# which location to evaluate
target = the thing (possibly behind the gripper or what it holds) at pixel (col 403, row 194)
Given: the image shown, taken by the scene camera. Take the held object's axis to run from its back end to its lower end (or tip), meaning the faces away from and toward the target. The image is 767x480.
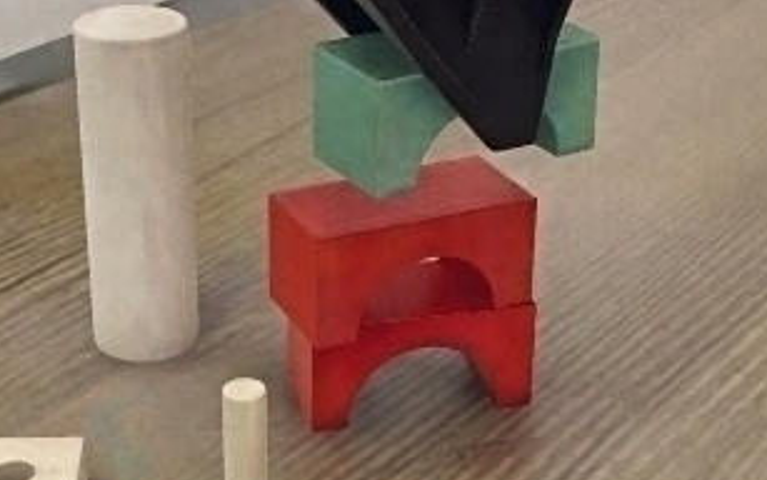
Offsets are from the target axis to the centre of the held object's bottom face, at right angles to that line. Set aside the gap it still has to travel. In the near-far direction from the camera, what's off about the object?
It's too near the camera.

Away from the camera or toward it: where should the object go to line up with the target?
Away from it

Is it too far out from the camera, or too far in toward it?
Too far in toward the camera, 3 mm.

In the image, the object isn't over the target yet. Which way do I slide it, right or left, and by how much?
Left, 12 mm

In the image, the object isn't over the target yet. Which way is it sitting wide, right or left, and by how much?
Right, 12 mm

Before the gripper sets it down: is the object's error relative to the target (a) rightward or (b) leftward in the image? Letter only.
a

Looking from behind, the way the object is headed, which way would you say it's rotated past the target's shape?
Counterclockwise.
